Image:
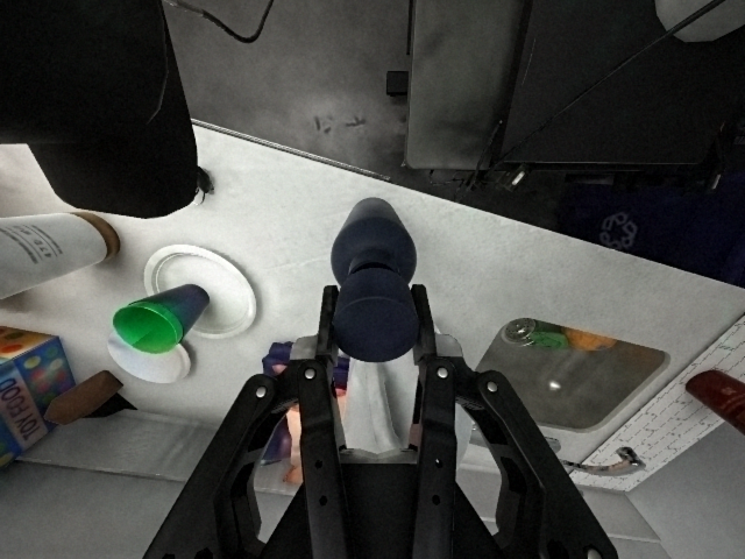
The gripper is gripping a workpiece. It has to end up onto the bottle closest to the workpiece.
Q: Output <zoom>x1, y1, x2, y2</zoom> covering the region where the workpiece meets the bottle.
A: <zoom>330, 250, 460, 380</zoom>
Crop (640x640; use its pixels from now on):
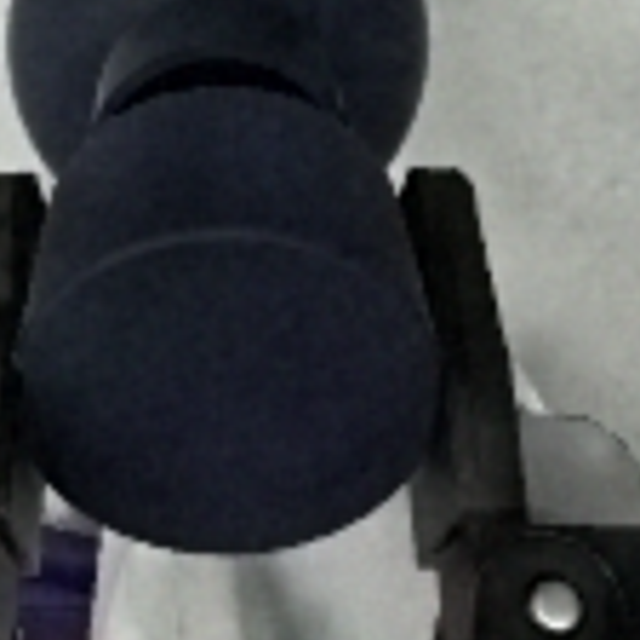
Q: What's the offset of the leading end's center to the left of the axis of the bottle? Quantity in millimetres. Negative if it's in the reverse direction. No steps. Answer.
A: -0.3
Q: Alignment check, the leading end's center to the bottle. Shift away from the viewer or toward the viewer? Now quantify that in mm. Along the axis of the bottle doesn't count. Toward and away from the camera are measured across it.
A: 0.1 mm toward
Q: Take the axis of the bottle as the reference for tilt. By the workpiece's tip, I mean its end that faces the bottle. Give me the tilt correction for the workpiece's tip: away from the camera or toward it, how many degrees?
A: Away from the camera, 5°
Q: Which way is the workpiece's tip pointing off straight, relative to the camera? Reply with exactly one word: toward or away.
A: toward
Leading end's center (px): (223, 242)
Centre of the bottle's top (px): (219, 174)
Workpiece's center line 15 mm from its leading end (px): (225, 324)
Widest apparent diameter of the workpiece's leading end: 358 px
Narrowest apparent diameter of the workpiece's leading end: 296 px
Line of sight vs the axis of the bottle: 26°
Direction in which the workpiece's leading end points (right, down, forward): [0.00, -0.50, 0.87]
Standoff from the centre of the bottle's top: 17.9 mm
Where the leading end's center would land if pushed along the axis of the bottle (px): (222, 175)
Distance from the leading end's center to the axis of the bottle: 0.4 mm
